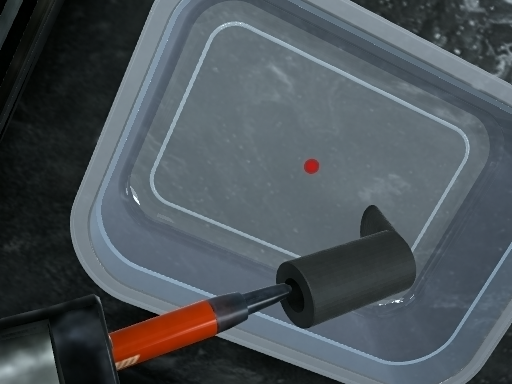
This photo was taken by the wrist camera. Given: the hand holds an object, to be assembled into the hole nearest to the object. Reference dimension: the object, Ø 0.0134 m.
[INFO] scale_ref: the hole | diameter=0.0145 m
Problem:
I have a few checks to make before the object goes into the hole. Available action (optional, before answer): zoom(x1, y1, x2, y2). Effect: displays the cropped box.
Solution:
zoom(130, 194, 320, 384)
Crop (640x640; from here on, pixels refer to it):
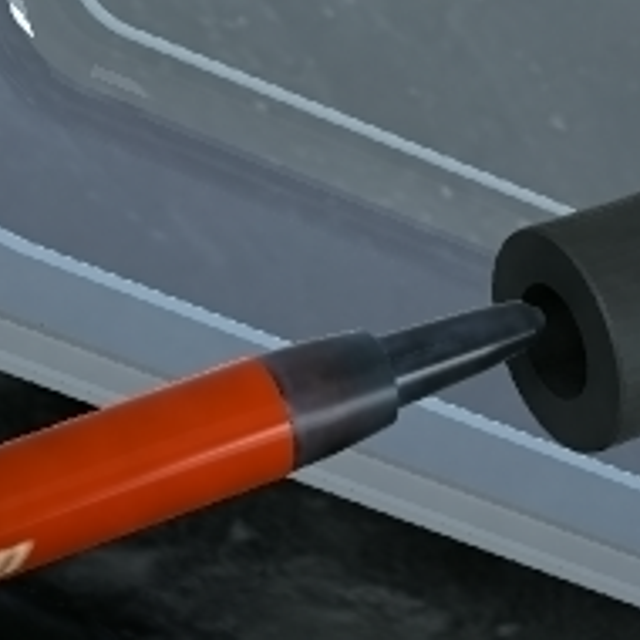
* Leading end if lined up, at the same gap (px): (537, 347)

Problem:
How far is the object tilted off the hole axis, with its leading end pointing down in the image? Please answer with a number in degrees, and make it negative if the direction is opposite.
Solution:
-0.8
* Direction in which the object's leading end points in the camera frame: [0.85, -0.22, 0.48]

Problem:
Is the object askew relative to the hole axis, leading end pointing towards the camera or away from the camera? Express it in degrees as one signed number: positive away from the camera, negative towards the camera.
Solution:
0.9

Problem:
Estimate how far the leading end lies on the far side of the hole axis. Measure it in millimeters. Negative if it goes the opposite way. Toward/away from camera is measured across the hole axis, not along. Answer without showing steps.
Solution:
-3
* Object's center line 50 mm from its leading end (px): (149, 458)
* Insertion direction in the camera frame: [0.86, -0.21, 0.46]
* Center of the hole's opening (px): (552, 341)
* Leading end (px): (541, 317)
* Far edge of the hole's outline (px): (526, 350)
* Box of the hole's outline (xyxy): [519, 282, 587, 400]
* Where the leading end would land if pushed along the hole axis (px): (557, 311)
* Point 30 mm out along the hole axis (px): (329, 419)

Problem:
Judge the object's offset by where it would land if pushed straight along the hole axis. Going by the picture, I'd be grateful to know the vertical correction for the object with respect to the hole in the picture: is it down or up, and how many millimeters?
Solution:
Down, 3 mm

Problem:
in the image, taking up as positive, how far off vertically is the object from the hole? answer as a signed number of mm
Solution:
+3 mm
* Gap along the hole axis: 2 mm
